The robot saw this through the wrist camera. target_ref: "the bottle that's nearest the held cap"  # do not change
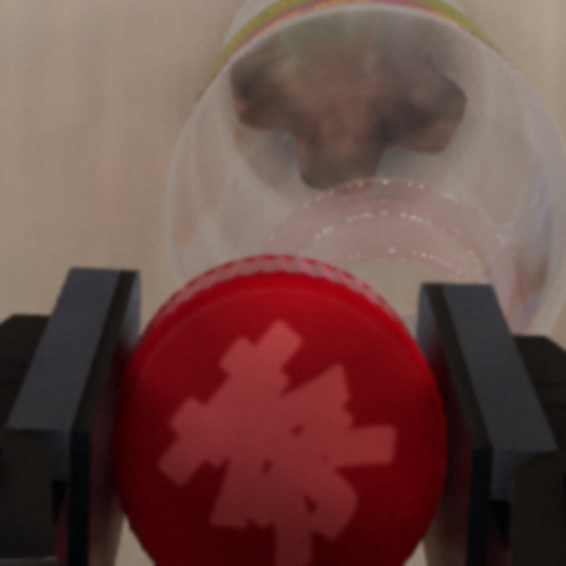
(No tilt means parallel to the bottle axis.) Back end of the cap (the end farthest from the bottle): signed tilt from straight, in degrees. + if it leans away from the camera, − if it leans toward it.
-10°

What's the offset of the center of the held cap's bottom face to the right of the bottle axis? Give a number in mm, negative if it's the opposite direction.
-12

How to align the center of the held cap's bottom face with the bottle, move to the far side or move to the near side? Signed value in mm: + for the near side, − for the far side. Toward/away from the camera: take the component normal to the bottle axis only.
-1

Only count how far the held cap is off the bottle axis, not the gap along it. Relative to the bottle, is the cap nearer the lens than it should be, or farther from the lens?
Nearer

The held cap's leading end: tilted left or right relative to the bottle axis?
left

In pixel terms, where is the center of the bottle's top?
(392, 365)

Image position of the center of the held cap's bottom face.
(276, 412)

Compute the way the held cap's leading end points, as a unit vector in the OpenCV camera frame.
[0.01, 0.15, 0.99]

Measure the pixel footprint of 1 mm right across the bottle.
9.6

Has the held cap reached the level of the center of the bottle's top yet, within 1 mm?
no

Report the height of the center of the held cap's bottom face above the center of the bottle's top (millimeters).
15 mm

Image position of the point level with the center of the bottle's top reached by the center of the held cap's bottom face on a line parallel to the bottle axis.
(281, 359)

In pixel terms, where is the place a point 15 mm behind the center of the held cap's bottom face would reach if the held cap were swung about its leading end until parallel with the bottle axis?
(270, 477)
